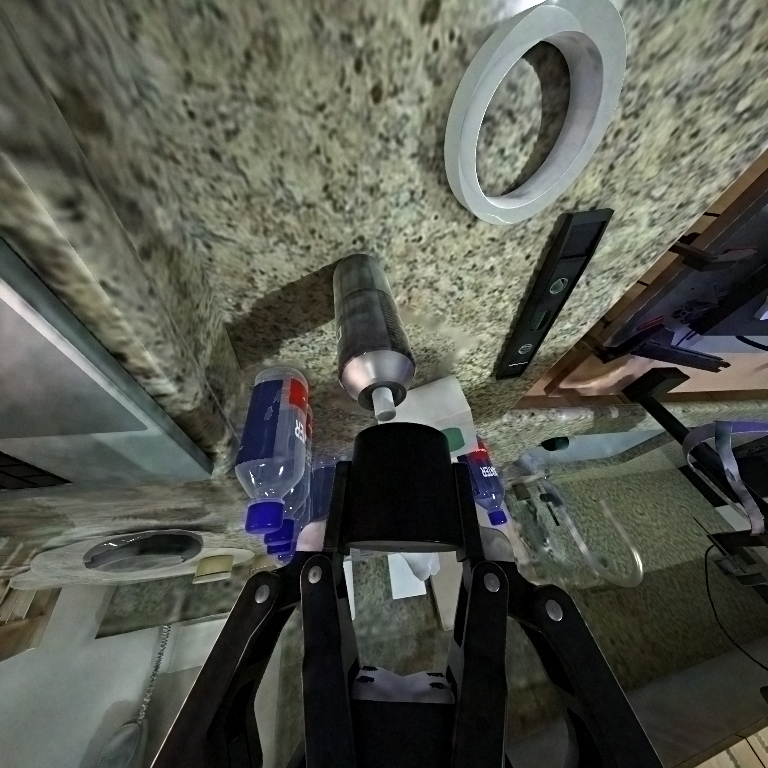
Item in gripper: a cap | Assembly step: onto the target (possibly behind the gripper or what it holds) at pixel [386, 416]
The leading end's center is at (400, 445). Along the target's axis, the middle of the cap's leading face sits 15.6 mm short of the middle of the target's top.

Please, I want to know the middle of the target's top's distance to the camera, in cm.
14.0 cm
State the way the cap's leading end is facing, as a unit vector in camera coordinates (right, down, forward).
[0.03, -0.78, 0.62]
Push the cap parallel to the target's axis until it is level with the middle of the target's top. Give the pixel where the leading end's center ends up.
(395, 420)
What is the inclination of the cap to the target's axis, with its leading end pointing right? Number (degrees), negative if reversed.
+11
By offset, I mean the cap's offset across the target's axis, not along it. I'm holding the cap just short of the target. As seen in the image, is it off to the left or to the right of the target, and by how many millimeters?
To the right, 5 mm
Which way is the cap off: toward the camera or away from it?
Away from the camera, 6 mm.
